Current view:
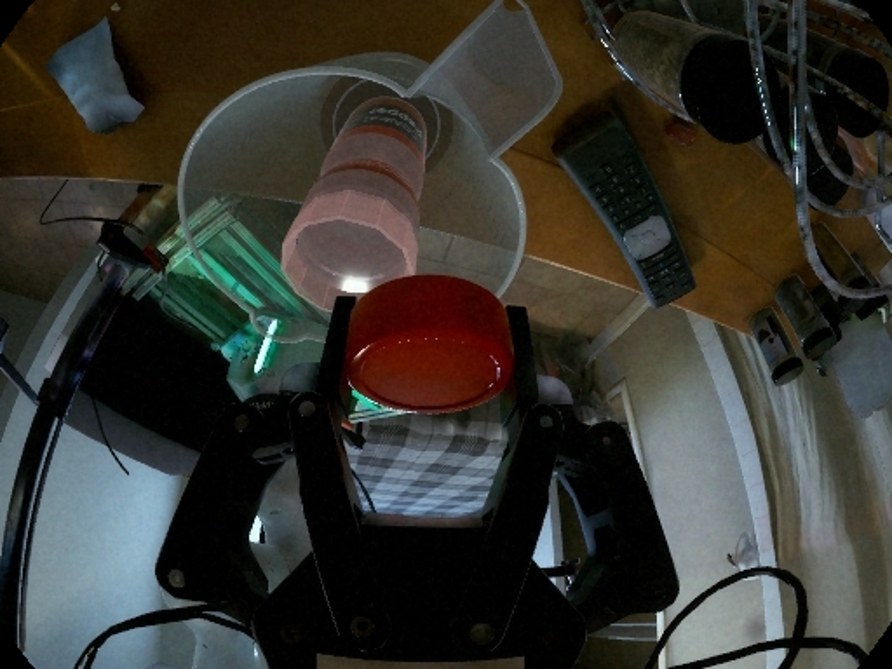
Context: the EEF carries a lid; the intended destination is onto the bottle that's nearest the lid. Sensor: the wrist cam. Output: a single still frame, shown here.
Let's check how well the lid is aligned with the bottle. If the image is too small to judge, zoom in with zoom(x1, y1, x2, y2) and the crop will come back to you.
zoom(260, 90, 670, 500)
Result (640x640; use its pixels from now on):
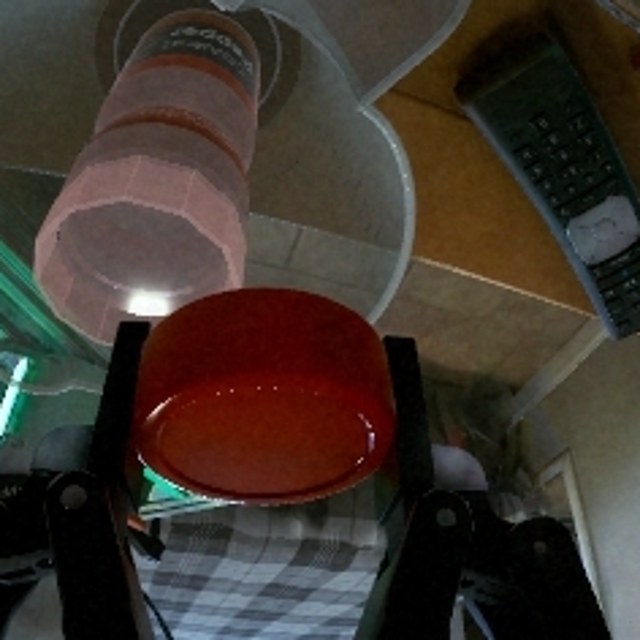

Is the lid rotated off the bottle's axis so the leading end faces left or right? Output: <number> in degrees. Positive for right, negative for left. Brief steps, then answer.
Leading end at [263, 375]
10 mm back along its center line: [263, 413]
If it were straight, that would be at [261, 413]
The difference has a component of 1.3 px right
At about 4.72 px/mm, that's 1.3 / 4.72 = 0.3 mm
Its rear end leans asin(0.3 / 10) = 2° that way, so its leading end points left
Answer: -2

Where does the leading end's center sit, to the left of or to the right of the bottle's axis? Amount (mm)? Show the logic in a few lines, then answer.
Leading end at [263, 375], bottle at [133, 285]
Gap along the axis ≈ 14.2 mm
Pushed straight on, it lands at [264, 327]
Its miss has a component of 136.3 px right
Scale that way ≈ 4.36 px/mm
Offset = 136.3 / 4.36 = 31.3 mm
Answer: 31.3 mm right

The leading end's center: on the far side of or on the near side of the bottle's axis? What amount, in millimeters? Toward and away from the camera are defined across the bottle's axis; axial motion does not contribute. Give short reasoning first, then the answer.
Leading end at [263, 375], bottle at [133, 285]
Gap along the axis ≈ 14.2 mm
Pushed straight on, it lands at [264, 327]
Its miss has a component of 23.9 px to the far side
Scale that way ≈ 3.04 px/mm
Offset = 23.9 / 3.04 = 7.9 mm
Answer: 7.9 mm to the far side
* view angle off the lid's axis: 52°
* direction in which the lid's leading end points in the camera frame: [-0.03, -0.80, 0.61]
